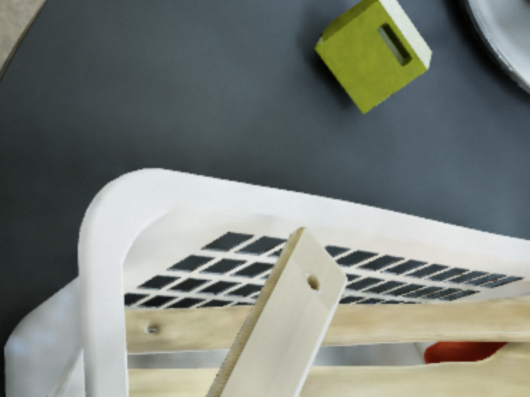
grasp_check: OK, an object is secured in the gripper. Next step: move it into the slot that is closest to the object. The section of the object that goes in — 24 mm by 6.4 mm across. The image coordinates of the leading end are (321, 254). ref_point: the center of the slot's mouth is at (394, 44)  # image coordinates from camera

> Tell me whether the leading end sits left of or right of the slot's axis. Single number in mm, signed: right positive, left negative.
-1
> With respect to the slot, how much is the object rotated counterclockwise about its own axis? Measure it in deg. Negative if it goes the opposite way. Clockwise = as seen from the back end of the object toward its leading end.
1
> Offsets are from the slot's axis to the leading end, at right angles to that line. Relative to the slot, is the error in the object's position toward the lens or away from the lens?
Away from the lens
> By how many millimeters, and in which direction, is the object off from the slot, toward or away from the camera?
3 mm away from the camera
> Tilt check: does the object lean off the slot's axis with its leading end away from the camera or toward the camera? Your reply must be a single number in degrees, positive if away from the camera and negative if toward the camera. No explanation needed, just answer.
-1
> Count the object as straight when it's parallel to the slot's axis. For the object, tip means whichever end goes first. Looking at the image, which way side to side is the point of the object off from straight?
Right
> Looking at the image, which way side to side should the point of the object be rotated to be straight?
Left
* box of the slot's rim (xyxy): [375, 21, 413, 67]
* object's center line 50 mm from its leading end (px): (274, 343)
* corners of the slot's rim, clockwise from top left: (375, 29), (386, 21), (413, 59), (402, 67)
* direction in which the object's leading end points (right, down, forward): [0.33, -0.55, 0.77]
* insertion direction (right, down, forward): [0.25, -0.56, 0.79]
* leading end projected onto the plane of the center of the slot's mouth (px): (391, 49)
